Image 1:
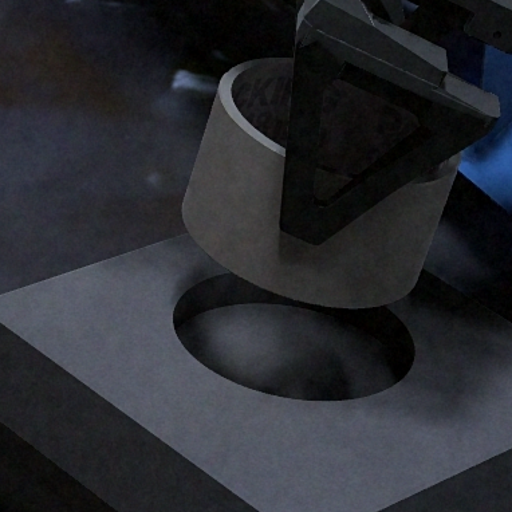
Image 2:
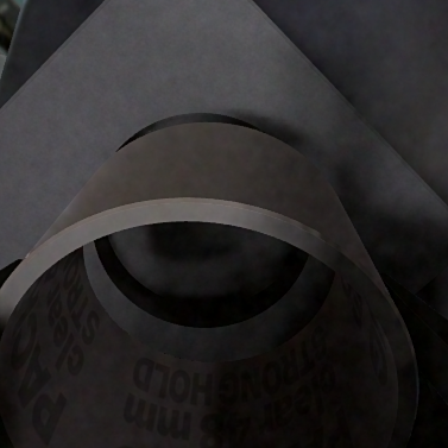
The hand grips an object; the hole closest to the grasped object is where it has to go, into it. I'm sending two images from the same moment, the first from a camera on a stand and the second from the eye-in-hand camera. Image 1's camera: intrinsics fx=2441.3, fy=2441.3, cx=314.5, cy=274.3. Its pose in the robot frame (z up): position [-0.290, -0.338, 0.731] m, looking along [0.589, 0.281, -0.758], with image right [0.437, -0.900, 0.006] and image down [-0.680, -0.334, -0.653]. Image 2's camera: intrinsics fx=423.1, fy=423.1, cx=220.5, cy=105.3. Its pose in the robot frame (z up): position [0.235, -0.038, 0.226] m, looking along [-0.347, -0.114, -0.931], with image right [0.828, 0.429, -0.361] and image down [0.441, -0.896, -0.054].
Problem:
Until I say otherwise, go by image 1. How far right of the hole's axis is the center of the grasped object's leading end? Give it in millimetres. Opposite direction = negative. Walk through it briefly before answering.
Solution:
Leading end at x=300, y=240, hole at x=294, y=332
Gap along the axis ≈ 33.9 mm
Pushed straight in, it lands at x=284, y=324
Its miss has a component of 11.2 px left
Scale that way ≈ 2.87 px/mm
Offset = 11.2 / 2.87 = 3.9 mm
So: -3.9
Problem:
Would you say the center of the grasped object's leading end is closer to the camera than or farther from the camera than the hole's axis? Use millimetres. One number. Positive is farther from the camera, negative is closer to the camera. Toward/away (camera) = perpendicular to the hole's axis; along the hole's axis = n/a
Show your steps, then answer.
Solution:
Image 1: leading end at x=300, y=240, hole at x=294, y=332
Image 2: leading end at x=209, y=256, hole at x=201, y=223
Let g be the gap along the axis, d the offset away from image 1's camera, and s the offset to the right in image 1
s ≈ -3.9 mm
In image 1 it looks 31.5 mm out along the axis: 0.86 g + 0.51 d = 31.5
In image 2 it looks 4.1 mm across the axis (right is positive): 1.0 d + 0.09 s = 4.1
Solving: g = 34.0 mm, d = 4.5 mm
So: 4.5
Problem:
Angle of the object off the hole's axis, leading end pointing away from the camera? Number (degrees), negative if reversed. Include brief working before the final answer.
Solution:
If it were straight, the object would be seen about 61° from end-on
It's seen about 62° from end-on
Its back end leans 62 - 61 = 1° farther from the camera, so its leading end points closer to the camera
So: -1
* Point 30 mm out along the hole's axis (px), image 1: x=308, y=258
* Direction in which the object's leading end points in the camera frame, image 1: [-0.29, 0.83, 0.47]
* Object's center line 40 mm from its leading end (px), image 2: x=197, y=367
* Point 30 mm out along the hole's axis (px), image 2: x=194, y=260
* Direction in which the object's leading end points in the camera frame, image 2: [0.03, -0.23, 0.97]
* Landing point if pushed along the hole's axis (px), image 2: x=214, y=215
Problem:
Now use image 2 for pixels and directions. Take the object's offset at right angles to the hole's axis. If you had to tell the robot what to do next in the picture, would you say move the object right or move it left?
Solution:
I'd say move it left.
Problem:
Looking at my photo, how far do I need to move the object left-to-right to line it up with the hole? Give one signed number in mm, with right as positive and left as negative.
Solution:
-4.3 mm
